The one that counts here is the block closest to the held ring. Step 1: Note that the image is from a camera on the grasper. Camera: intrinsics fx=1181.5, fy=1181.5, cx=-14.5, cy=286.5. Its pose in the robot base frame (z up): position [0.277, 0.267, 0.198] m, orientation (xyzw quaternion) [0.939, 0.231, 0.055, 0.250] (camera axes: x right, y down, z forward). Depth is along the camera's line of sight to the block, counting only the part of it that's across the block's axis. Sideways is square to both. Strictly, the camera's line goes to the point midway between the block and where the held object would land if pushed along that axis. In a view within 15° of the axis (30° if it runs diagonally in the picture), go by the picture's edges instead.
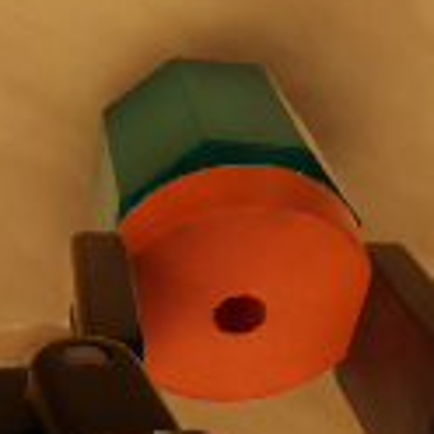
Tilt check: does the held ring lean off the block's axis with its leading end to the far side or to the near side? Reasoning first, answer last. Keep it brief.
If it were straight, the held ring would be seen about 31° from end-on
It's seen about 41° from end-on
Its tail end leans 41 - 31 = 10° to the far side, so its leading end points to the near side
Final answer: Near side
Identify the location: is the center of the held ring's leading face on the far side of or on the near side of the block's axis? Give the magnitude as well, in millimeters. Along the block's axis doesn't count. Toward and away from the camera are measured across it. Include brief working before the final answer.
Leading end at (230, 266), block at (230, 257)
Gap along the axis ≈ 10.4 mm
Pushed straight on, it lands at (218, 233)
Its miss has a component of 26.9 px to the near side
Scale that way ≈ 5.72 px/mm
Offset = 26.9 / 5.72 = 4.7 mm
Final answer: Near side, 4.7 mm
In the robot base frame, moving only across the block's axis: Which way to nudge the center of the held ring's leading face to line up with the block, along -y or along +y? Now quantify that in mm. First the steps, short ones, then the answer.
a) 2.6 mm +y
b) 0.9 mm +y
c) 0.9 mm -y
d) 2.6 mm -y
Move right ≈ 0.6 mm, along [0.65, 0.76, 0.00]
Move to the far side ≈ 4.7 mm, along [0.76, -0.65, 0.00]
y: 0.6 × 0.76 + 4.7 × -0.65 = -2.6 mm
Final answer: d
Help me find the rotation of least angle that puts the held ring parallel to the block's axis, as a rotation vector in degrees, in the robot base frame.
[-11, -5, 0]
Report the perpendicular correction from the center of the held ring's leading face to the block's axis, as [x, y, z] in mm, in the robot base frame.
[3.9, -2.6, 0.0]
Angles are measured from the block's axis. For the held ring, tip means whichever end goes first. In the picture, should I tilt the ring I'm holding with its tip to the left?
Yes
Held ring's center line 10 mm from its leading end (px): (239, 313)
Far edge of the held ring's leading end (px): (262, 351)
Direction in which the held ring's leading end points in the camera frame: [0.02, -0.66, 0.75]
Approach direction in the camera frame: [0.01, -0.50, 0.87]
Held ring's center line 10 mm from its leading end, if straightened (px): (242, 301)
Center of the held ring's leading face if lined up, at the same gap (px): (242, 291)
